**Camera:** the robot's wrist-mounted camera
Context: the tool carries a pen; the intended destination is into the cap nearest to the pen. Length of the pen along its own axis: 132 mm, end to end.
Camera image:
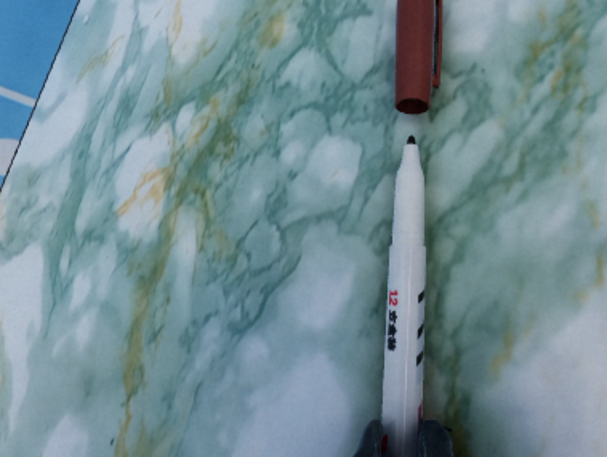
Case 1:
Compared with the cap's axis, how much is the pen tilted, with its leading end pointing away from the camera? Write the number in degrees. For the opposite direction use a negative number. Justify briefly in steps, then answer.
If it were straight, the pen would be seen about 67° from end-on
It's seen about 67° from end-on
Its rear end leans 67 - 67 = 0°
Answer: 0
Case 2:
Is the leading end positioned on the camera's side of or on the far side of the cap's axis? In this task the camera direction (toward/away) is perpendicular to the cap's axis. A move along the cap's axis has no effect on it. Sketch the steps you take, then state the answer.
Leading end at [411, 135], cap at [412, 106]
Gap along the axis ≈ 8.0 mm
Pushed straight in, it lands at [412, 110]
Its miss has a component of 3.4 px away from the camera
Scale that way ≈ 1.59 px/mm
Offset = 3.4 / 1.59 = 2.1 mm
Answer: far side
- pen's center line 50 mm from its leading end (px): [405, 310]
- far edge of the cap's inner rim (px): [412, 114]
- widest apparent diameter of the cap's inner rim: 32 px
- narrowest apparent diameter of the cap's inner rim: 15 px
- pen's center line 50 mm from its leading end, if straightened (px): [405, 310]
